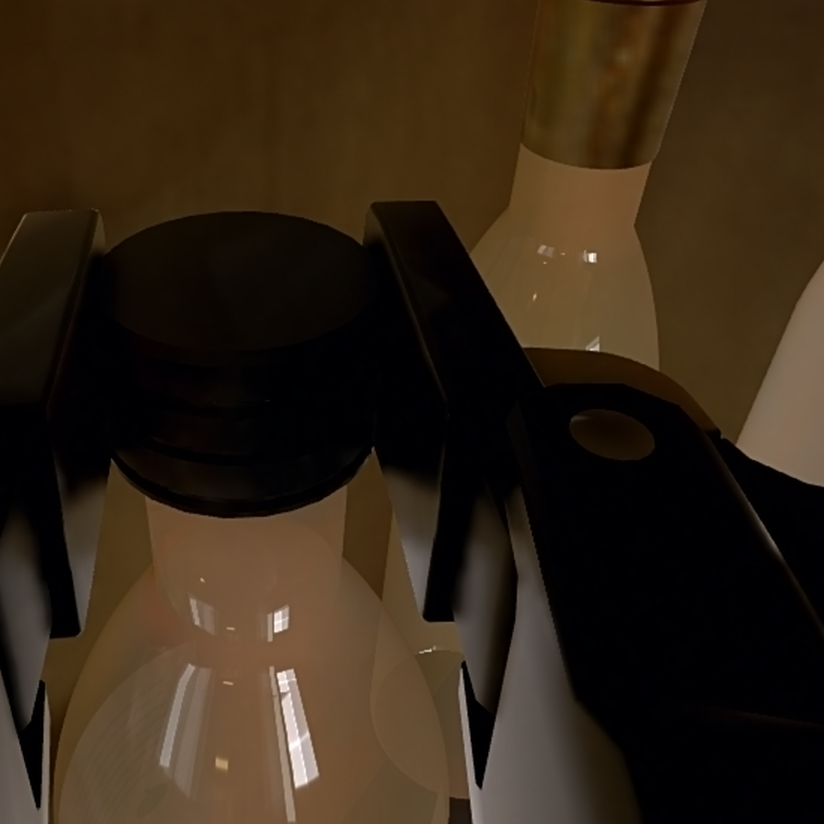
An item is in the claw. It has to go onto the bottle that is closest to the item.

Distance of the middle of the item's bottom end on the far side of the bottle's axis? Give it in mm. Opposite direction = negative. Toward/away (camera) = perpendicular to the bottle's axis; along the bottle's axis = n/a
-4.8
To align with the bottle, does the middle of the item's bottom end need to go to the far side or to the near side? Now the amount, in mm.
4.8 mm to the far side
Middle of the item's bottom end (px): (241,422)
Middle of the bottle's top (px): (246,484)
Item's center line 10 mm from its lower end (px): (239,346)
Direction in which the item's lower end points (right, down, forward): [0.00, 0.82, 0.57]
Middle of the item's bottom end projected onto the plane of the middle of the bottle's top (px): (243,513)
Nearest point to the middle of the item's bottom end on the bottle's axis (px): (244,395)
